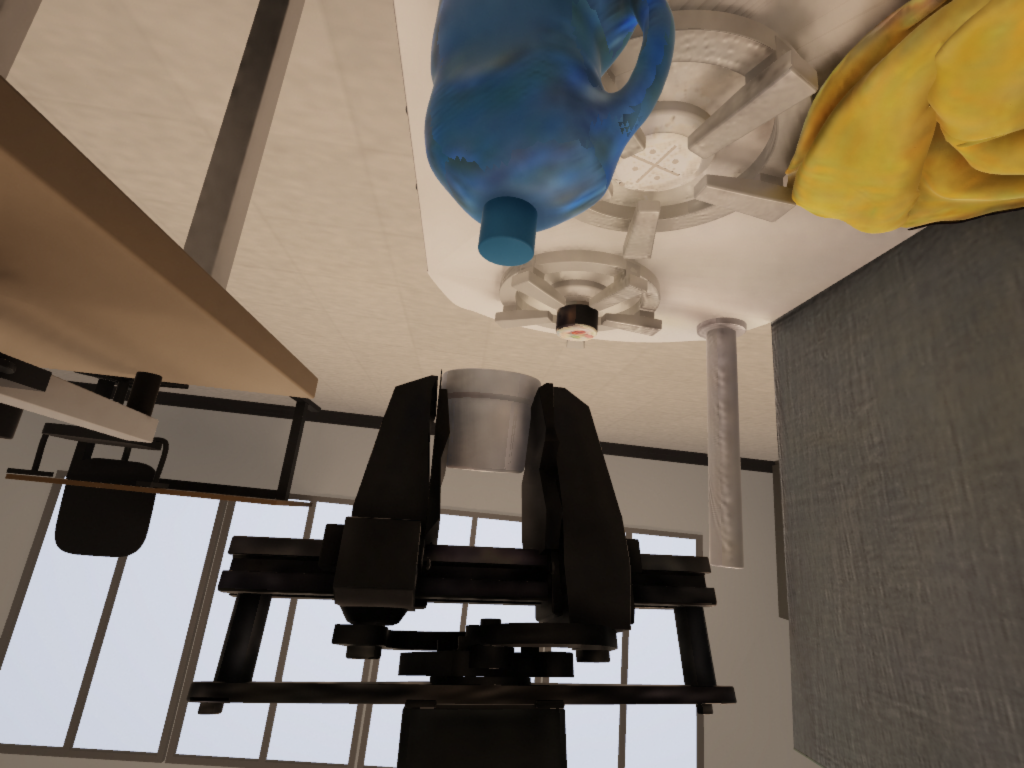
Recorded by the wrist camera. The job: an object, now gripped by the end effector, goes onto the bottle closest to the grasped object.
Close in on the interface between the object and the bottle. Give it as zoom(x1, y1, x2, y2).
zoom(260, 180, 680, 600)
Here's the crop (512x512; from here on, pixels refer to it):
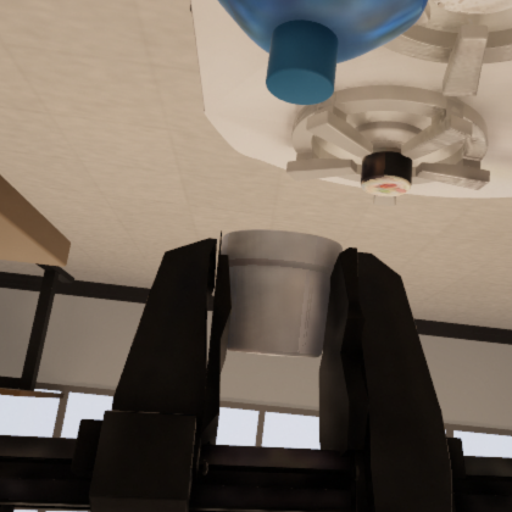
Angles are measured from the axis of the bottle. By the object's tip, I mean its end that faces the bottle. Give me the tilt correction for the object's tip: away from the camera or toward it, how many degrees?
Away from the camera, 5.1°
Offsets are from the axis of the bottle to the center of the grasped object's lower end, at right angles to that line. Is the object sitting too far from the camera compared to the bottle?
Yes
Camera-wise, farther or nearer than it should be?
Farther
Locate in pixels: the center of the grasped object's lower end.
[283, 241]
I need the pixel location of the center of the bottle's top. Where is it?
[299, 88]
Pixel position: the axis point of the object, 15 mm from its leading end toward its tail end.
[276, 312]
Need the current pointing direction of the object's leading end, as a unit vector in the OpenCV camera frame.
[0.08, -0.98, 0.18]
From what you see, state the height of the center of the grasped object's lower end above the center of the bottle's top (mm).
35.4
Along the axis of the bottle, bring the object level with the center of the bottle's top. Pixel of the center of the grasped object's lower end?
[299, 93]
